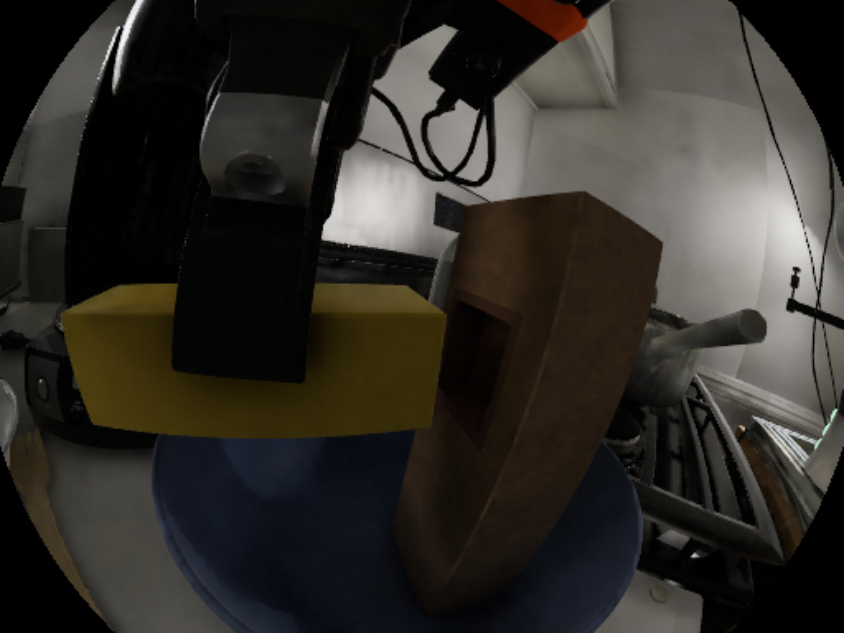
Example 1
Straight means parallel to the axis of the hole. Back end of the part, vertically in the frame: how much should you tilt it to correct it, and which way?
7°, up
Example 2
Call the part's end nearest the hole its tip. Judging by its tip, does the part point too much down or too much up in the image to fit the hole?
up
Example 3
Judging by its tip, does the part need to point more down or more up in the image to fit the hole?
down
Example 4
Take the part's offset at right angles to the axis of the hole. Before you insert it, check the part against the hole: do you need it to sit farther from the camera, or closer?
Farther
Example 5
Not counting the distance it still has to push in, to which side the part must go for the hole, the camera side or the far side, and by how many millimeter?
To the far side, 2.3 mm.
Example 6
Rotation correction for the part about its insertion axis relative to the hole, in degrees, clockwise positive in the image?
-3
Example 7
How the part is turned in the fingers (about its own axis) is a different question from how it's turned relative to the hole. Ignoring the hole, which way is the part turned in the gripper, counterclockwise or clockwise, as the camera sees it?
It's turned clockwise in the gripper.
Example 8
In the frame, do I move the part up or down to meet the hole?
down
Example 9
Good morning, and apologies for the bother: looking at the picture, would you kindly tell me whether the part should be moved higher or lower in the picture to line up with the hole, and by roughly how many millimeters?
Lower, by 1.7 mm
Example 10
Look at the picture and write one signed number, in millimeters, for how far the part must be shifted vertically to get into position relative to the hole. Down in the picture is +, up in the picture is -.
+1.7 mm
